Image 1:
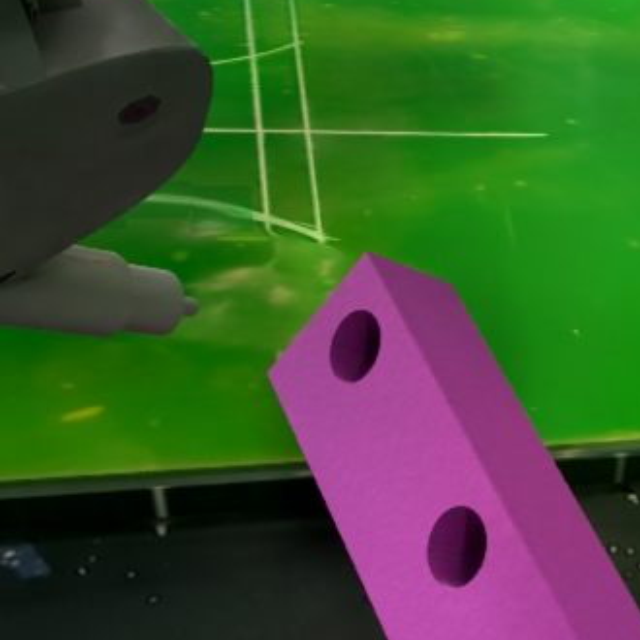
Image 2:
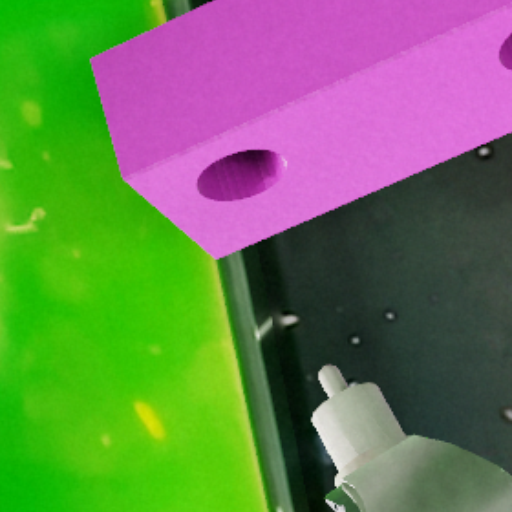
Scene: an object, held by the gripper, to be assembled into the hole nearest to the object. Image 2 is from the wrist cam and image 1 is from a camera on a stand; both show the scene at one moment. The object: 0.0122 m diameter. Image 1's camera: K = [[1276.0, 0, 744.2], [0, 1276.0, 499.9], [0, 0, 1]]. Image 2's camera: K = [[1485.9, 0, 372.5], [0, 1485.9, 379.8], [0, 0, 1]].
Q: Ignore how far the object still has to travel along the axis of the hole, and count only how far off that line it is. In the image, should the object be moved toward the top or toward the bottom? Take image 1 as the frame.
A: Top

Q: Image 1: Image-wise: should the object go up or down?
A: Up

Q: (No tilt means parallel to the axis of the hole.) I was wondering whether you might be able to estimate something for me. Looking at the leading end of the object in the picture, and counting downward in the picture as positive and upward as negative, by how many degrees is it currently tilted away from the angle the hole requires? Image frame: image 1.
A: -7.4°

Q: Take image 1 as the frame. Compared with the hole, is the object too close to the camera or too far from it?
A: Too close

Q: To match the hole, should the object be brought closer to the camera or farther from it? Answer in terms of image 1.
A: Farther

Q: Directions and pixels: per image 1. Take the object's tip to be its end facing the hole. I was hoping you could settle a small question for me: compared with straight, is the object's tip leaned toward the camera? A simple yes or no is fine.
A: No

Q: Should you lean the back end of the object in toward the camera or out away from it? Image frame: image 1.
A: away

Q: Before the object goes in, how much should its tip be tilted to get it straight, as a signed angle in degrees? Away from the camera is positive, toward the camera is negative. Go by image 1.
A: -7.3°
